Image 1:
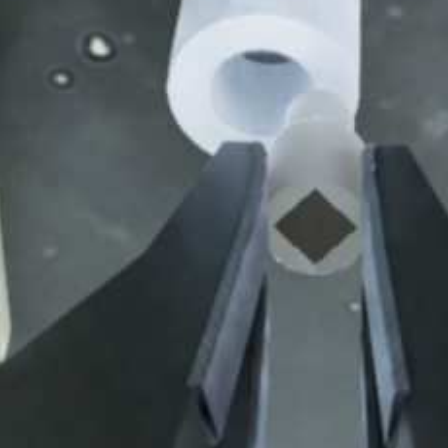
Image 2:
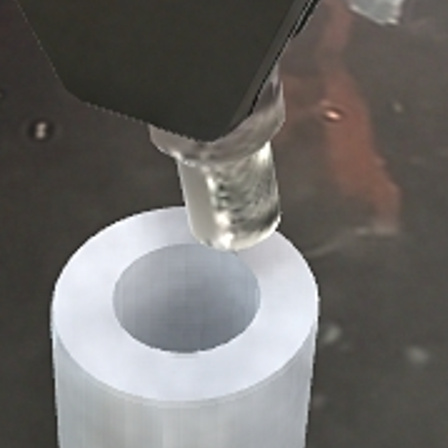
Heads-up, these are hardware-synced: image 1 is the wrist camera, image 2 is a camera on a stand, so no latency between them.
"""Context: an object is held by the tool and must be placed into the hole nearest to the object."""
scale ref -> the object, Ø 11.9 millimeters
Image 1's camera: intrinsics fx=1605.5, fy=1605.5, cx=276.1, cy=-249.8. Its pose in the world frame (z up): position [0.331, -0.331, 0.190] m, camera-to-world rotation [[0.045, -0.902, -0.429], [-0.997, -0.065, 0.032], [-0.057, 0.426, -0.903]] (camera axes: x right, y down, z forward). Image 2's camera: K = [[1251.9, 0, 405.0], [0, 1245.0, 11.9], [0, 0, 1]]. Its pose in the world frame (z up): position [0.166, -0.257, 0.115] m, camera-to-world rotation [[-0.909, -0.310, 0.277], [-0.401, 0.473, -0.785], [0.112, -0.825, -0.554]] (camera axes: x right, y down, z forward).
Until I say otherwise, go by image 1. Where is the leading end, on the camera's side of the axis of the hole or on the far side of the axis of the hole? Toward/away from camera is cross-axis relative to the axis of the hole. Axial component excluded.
far side
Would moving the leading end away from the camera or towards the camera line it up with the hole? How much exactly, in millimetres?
towards, 0.6 mm
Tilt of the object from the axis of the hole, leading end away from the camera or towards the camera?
away
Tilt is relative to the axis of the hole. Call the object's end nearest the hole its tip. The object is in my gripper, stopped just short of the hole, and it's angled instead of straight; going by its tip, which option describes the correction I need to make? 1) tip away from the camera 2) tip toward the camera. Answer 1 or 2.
2
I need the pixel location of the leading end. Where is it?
[319, 119]
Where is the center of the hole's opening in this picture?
[262, 93]
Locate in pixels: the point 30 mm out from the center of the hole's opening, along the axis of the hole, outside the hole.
[243, 268]
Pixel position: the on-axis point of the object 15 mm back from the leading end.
[317, 180]
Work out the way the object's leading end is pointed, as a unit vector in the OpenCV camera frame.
[0.05, -0.23, 0.97]
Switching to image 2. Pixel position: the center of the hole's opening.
[187, 295]
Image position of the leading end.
[236, 223]
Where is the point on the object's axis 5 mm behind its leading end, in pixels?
[228, 179]
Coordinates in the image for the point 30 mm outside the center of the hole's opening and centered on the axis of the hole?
[193, 24]
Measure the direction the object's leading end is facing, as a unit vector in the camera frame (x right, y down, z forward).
[0.08, 0.87, 0.48]
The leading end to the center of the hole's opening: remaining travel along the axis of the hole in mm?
3.3 mm
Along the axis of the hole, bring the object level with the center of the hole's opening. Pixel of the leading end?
[234, 248]
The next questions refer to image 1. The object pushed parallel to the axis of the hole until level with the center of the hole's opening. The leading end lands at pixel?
[320, 102]
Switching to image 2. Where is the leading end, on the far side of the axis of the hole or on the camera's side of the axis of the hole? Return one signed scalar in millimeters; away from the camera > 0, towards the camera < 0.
6.0
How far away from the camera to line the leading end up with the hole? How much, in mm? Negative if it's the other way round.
-6.0
